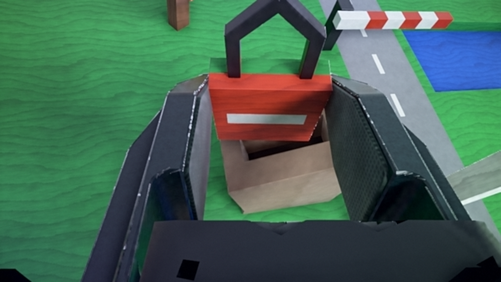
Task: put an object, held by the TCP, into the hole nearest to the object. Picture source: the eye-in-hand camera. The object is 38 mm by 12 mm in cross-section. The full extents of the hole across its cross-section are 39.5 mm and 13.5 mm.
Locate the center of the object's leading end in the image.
(263,127)
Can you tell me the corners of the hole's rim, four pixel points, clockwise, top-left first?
(238,135), (322,114), (332,140), (244,161)
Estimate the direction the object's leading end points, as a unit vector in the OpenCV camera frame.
[-0.02, 0.40, 0.92]
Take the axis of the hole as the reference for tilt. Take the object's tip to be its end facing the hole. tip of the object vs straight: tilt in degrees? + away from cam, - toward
+3.1°
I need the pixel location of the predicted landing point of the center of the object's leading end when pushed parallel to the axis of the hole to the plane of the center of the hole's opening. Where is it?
(266,137)
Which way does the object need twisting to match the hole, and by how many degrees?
Counterclockwise, 11.5°
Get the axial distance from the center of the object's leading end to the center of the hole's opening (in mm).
9.5
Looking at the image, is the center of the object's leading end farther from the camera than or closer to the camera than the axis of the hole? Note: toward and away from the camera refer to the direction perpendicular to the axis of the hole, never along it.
Farther
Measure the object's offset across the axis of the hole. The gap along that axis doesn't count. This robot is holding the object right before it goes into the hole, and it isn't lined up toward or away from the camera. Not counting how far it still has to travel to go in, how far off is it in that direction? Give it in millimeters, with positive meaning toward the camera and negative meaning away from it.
-2.4 mm
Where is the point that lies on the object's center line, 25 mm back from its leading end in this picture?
(267,95)
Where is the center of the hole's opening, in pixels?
(283,137)
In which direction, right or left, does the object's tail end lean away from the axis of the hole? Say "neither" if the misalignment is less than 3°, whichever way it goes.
Right
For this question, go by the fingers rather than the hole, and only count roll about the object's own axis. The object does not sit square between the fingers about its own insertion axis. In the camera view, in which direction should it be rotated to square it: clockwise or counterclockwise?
Counterclockwise
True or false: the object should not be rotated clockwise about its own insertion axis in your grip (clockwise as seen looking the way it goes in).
True
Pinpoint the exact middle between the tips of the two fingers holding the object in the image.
(267,82)
